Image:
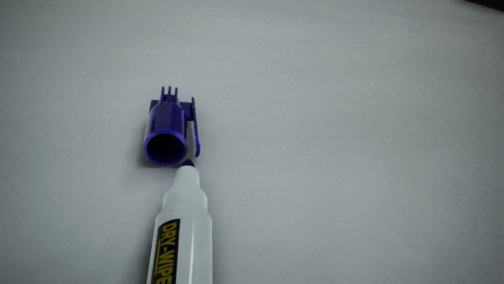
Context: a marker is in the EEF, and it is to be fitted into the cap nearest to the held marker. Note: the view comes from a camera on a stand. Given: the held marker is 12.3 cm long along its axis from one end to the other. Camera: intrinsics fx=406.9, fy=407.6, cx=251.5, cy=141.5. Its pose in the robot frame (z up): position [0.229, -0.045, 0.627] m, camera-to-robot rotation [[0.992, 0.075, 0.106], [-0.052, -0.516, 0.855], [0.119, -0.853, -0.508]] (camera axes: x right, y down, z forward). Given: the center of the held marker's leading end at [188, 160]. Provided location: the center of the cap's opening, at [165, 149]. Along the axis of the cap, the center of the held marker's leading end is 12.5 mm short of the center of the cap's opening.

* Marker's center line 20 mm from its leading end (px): [185, 201]
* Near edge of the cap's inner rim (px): [165, 133]
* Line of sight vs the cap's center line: 33°
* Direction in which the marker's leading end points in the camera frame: [-0.09, -0.56, 0.82]
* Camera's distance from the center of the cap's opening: 14.8 cm
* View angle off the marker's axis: 37°
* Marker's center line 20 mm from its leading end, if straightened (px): [188, 199]
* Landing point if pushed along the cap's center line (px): [188, 140]
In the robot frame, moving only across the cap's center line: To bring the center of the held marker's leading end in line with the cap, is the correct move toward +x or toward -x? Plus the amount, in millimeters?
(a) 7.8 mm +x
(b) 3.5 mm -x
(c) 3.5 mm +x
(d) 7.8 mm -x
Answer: d
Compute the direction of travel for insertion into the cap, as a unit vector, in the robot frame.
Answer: [-0.08, 1.00, 0.00]
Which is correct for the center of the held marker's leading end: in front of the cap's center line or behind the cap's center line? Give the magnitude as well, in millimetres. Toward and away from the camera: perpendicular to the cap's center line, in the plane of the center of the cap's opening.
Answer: 4.1 mm in front
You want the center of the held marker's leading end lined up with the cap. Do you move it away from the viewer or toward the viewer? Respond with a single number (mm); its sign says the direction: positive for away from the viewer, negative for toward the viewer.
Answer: +4.1
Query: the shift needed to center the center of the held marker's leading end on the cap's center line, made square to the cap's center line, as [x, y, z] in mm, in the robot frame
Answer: [-7.8, -0.6, -4.0]
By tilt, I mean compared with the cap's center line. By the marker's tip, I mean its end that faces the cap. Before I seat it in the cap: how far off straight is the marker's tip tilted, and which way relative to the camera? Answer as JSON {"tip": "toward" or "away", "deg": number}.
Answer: {"tip": "toward", "deg": 3}
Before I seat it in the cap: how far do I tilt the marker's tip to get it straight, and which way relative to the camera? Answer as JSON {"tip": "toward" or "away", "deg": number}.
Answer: {"tip": "away", "deg": 3}
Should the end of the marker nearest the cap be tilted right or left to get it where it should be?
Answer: left
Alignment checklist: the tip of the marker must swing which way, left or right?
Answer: left
